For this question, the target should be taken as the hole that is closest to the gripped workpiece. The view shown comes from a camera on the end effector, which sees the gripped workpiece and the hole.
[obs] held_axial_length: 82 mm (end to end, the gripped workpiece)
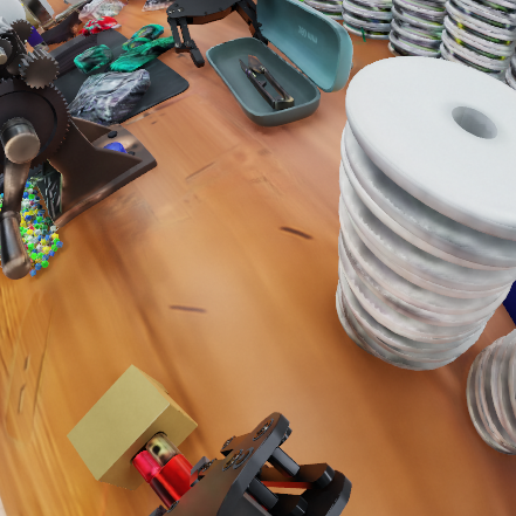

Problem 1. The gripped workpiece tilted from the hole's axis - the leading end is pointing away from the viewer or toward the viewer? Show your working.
If it were straight, the gripped workpiece would be seen about 60° from end-on
It's seen about 53° from end-on
Its back end leans 60 - 53 = 7° toward the viewer, so its leading end points away from the viewer
Final answer: Away
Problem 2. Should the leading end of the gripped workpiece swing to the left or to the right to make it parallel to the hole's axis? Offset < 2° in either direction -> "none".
none
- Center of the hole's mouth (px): [148, 449]
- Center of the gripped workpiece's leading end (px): [148, 448]
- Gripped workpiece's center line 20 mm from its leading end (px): [170, 476]
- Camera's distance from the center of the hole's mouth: 18.4 cm
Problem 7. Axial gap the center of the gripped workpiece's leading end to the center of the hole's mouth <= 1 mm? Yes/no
Yes
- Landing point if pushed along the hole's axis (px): [147, 447]
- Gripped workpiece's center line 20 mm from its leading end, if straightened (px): [173, 477]
